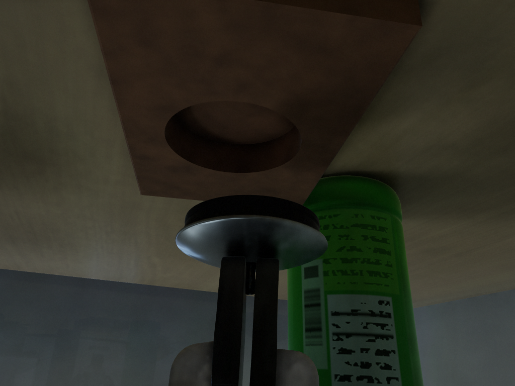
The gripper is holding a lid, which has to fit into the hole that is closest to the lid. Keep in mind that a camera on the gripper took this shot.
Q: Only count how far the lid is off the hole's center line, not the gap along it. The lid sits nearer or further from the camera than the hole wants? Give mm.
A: Nearer, 3.3 mm.

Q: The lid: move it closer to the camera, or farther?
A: Farther

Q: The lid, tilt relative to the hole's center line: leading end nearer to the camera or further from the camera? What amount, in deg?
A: further, 3°

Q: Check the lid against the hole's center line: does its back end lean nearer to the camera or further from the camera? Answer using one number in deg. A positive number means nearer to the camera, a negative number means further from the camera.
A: 3

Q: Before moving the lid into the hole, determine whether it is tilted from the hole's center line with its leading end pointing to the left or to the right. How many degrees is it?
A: 0°
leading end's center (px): (252, 223)
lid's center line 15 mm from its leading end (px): (250, 266)
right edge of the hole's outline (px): (300, 146)
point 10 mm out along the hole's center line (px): (231, 165)
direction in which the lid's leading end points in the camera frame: [0.03, -0.89, 0.45]
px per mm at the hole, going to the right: 2.6
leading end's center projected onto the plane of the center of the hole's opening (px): (256, 139)
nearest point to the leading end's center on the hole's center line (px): (227, 225)
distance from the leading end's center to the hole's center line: 9.3 mm
